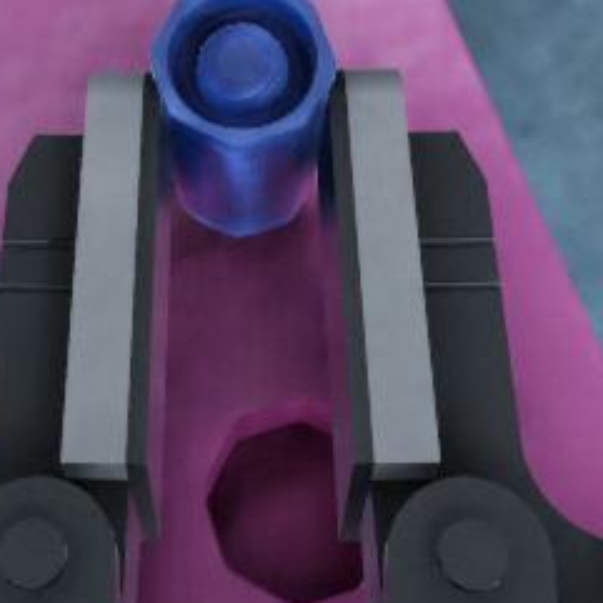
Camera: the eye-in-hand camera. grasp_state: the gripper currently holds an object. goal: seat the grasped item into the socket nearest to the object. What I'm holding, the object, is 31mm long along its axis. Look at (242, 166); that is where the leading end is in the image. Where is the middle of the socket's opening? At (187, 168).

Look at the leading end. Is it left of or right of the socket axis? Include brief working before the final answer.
Leading end at (242, 166), socket at (187, 168)
Gap along the axis ≈ 9.8 mm
Pushed straight in, it lands at (241, 192)
Its miss has a component of 53.8 px right
Scale that way ≈ 8.87 px/mm
Offset = 53.8 / 8.87 = 6.1 mm
=> Right
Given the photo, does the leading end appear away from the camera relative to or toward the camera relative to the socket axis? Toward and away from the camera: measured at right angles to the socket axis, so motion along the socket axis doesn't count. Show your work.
Leading end at (242, 166), socket at (187, 168)
Gap along the axis ≈ 9.8 mm
Pushed straight in, it lands at (241, 192)
Its miss has a component of 24.9 px toward the camera
Scale that way ≈ 8.55 px/mm
Offset = 24.9 / 8.55 = 2.9 mm
=> Toward
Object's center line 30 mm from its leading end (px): (242, 61)
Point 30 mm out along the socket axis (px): (180, 74)
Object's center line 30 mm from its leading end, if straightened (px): (246, 64)
